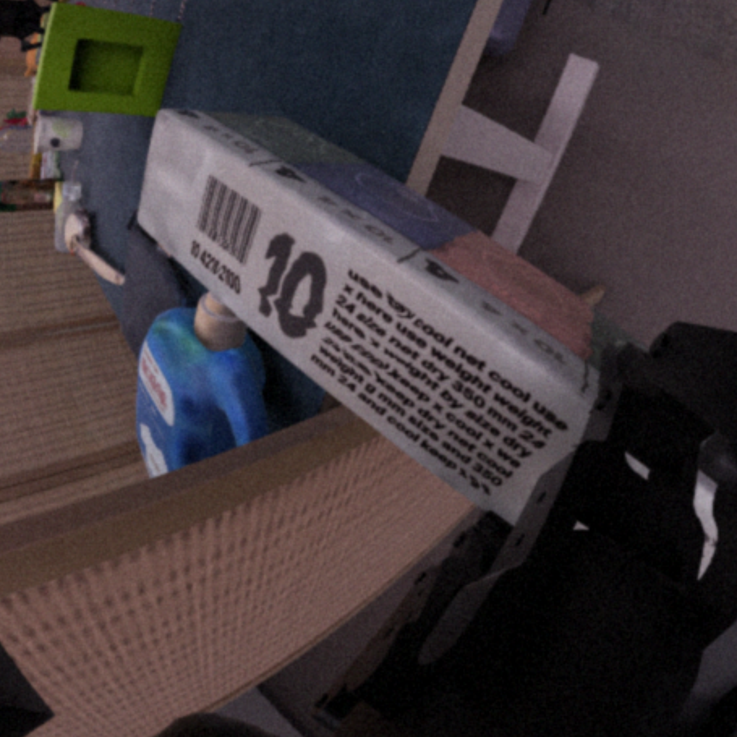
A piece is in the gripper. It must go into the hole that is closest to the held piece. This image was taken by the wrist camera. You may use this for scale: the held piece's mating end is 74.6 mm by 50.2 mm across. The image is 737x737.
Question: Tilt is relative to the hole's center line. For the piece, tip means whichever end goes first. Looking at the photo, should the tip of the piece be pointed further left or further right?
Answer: It should be pointed further right.
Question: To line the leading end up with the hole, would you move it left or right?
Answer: right
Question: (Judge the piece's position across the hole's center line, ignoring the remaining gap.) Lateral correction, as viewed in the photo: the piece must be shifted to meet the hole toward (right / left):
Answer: Right
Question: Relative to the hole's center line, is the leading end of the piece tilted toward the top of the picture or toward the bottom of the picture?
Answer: up
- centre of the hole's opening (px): [108, 68]
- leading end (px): [210, 161]
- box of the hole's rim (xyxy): [66, 37, 149, 97]
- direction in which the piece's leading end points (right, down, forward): [-0.78, -0.56, 0.27]
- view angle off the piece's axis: 47 deg
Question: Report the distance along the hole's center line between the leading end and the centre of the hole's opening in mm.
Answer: Can't tell exactly from nearly end-on: about 268 to 317 mm. A look from the side would settle it.
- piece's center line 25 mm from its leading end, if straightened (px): [237, 180]
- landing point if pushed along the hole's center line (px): [89, 76]
